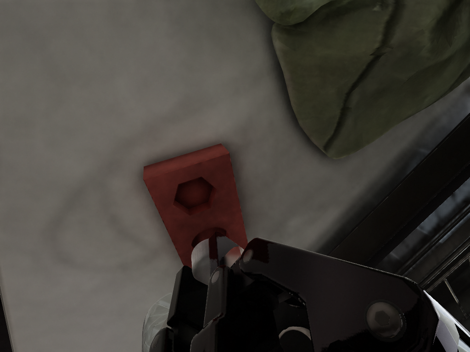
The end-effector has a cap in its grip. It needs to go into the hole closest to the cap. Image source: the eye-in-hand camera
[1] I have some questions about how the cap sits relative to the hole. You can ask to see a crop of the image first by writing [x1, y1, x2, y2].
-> [160, 180, 260, 280]
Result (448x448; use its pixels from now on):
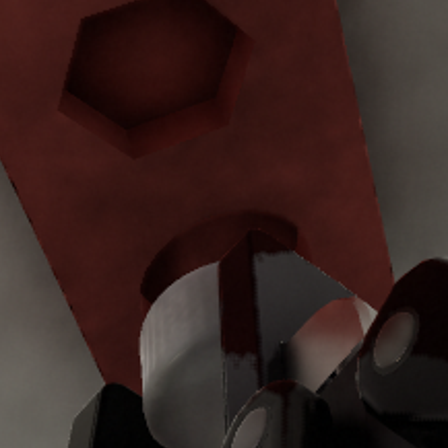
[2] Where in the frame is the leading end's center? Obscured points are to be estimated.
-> (234, 336)
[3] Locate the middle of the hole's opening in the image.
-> (228, 282)
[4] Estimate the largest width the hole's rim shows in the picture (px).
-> 181
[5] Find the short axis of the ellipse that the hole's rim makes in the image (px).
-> 127
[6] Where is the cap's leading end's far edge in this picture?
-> (256, 403)
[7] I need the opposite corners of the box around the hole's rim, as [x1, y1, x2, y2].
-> [139, 210, 312, 349]
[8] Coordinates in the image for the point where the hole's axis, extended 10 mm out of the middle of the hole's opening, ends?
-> (244, 326)
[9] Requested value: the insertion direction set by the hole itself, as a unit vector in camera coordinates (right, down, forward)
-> [-0.34, -0.43, 0.84]
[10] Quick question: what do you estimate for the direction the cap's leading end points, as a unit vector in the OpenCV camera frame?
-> [-0.20, -0.36, 0.91]
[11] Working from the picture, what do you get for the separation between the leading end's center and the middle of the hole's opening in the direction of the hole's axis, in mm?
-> 16
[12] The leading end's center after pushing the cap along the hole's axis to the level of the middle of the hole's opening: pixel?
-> (210, 264)
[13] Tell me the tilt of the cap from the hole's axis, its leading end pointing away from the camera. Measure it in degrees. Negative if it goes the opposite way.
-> 7
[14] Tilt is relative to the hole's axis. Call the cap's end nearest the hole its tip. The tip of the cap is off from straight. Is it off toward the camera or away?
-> away
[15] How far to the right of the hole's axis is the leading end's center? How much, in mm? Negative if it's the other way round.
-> -2
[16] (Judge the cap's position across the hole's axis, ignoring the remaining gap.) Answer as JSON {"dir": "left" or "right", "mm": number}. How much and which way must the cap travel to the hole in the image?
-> {"dir": "right", "mm": 2}
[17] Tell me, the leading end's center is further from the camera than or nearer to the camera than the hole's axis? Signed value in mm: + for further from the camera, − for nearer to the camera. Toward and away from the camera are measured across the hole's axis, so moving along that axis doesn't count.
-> -5
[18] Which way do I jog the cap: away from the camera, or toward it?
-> away
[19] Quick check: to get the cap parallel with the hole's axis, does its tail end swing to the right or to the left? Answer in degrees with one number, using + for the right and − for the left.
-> 7
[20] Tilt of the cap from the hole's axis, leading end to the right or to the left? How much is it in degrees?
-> 7° right
